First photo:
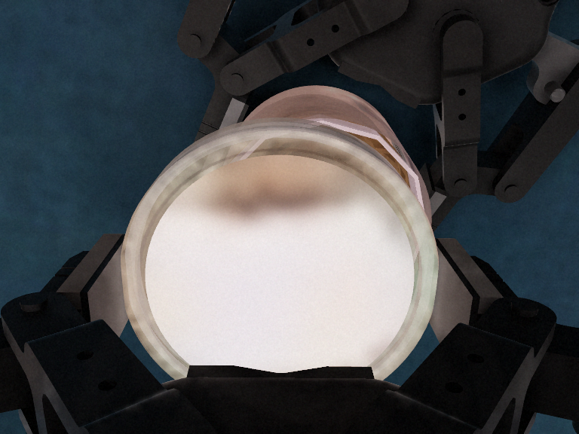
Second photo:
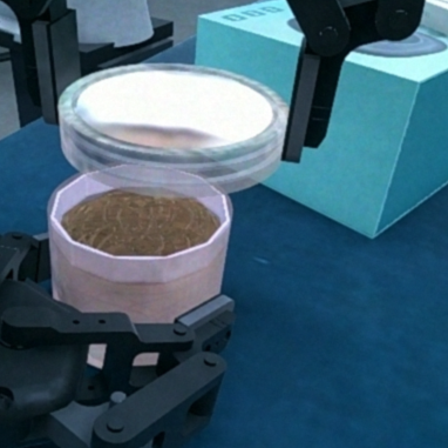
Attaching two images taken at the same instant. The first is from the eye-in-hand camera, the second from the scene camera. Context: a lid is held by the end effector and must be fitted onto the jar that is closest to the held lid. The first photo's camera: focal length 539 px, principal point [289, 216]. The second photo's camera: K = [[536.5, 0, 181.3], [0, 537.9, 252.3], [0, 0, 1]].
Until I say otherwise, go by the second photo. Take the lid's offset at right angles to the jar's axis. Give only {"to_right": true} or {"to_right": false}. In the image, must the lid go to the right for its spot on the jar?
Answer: {"to_right": false}
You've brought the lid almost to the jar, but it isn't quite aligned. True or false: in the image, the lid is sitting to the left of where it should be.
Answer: False
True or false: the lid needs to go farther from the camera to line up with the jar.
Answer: True
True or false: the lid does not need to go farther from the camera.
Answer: False
